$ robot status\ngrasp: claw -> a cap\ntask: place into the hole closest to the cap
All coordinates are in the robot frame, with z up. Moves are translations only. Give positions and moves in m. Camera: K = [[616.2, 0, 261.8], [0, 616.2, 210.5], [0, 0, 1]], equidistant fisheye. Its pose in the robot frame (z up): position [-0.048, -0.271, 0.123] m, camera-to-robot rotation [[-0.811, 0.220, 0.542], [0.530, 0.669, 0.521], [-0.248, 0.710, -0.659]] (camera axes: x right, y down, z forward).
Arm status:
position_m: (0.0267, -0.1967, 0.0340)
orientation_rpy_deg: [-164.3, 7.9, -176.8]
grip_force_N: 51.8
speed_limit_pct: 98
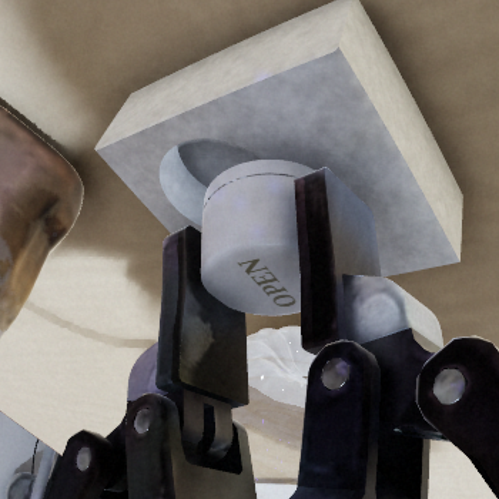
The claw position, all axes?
(0.0267, -0.1967, 0.0340)

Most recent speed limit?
98%

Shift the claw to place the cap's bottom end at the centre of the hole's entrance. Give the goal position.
(0.0394, -0.2022, 0.0300)

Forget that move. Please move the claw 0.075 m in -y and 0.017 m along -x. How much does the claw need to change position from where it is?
(-0.0170, -0.0750, 0.0000)
